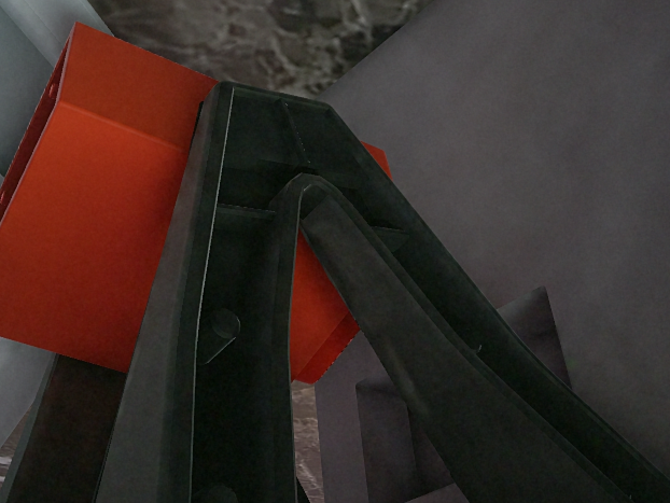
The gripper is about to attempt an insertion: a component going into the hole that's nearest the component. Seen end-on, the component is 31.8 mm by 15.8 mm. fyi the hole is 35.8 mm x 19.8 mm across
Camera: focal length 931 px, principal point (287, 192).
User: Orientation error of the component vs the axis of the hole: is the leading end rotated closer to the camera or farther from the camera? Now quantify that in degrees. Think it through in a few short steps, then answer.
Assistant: If it were straight, the component would be seen about 50° from end-on
It's seen about 63° from end-on
Its back end leans 63 - 50 = 13° farther from the camera, so its leading end points closer to the camera
Answer: closer, 13°
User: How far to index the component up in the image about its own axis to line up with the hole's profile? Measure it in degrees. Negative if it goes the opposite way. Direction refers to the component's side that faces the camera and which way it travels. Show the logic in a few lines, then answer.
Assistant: Across its leading end, its midline runs from (304, 363) to (418, 220)
Matched to the hole, that would run from (303, 343) to (421, 241)
So it's rolled about 14° up in the image
Answer: -14
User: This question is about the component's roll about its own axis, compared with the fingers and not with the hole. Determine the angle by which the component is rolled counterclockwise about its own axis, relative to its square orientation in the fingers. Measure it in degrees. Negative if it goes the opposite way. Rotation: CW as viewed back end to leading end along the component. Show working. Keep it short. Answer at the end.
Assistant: Across its leading end, its midline runs from (304, 363) to (418, 220)
Square in the fingers, that would run from (303, 343) to (421, 241)
So it's rolled about 14° counterclockwise
Answer: +14
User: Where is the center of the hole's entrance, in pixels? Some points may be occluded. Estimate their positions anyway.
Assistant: (454, 404)
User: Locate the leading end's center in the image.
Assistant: (358, 296)
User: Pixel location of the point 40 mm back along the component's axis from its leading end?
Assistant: (41, 185)
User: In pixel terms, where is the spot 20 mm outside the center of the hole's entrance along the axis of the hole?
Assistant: (344, 371)
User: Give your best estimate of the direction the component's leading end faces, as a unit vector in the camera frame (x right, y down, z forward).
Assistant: [0.87, 0.34, 0.35]
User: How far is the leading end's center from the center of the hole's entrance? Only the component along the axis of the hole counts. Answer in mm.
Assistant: 21.6 mm
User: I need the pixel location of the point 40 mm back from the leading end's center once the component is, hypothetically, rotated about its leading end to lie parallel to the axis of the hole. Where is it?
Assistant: (63, 187)
